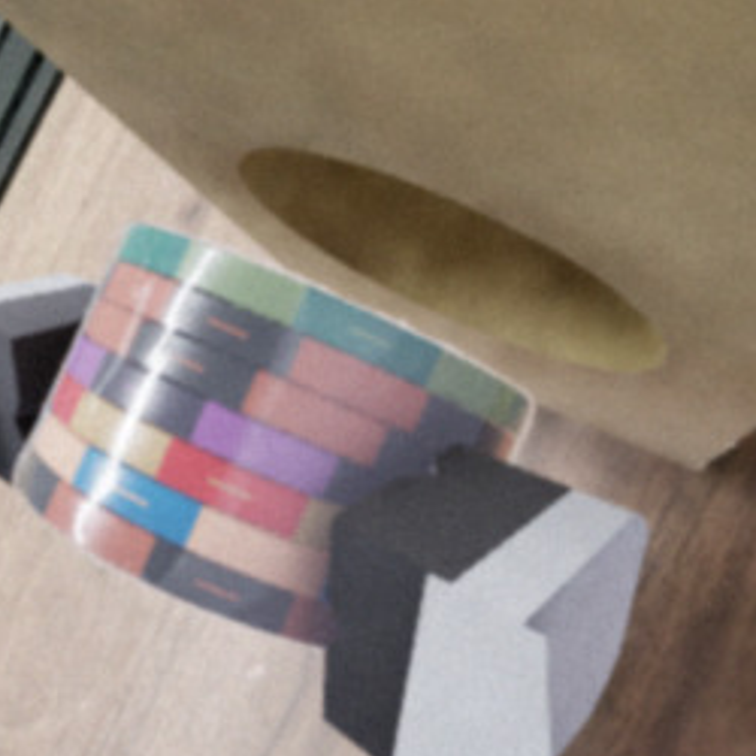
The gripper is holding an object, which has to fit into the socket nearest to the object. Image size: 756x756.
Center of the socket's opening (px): (446, 273)
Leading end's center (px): (337, 313)
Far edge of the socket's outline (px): (421, 305)
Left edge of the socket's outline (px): (238, 174)
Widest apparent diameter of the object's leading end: 450 px
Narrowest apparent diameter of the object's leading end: 42 px
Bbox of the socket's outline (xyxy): [238, 148, 667, 370]
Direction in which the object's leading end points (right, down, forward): [0.40, -0.92, 0.01]
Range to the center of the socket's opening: 7.6 cm
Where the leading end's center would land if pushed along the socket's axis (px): (371, 242)
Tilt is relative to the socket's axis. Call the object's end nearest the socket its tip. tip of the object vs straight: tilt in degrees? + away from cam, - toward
-1.8°
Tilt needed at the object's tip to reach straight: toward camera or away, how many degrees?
Away, 1.8°
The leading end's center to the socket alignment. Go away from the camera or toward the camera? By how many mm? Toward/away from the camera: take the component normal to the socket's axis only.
Toward, 2 mm
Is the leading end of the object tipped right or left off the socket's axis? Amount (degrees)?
Left, 1.6°
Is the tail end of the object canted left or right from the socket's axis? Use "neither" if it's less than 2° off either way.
neither
